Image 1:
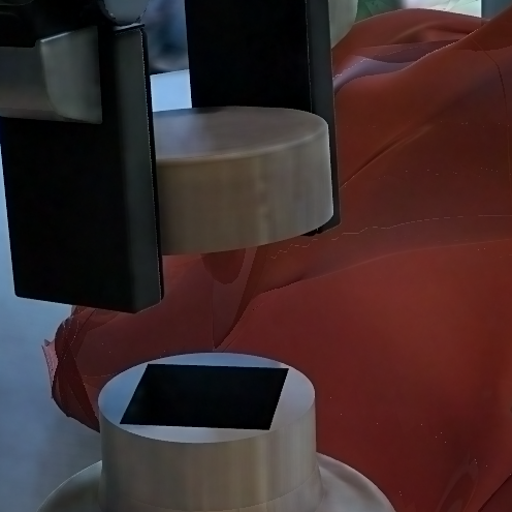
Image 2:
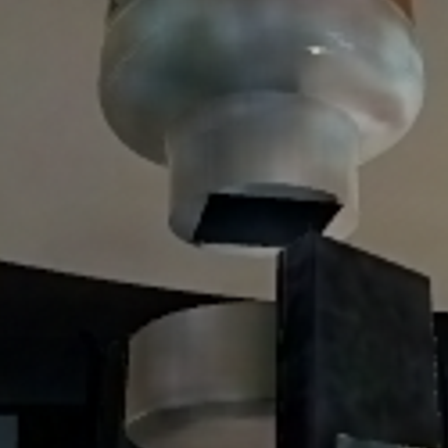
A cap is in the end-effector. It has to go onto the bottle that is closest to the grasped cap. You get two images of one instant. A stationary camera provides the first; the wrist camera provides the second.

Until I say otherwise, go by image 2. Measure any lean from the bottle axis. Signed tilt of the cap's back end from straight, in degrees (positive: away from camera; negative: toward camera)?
-6.5°
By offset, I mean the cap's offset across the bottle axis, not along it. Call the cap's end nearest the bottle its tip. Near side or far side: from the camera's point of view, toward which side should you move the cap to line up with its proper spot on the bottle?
Far side
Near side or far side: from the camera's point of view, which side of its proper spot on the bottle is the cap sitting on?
Near side
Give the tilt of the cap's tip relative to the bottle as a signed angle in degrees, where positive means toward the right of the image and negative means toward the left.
+1.6°
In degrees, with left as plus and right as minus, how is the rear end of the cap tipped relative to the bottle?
+1.6°
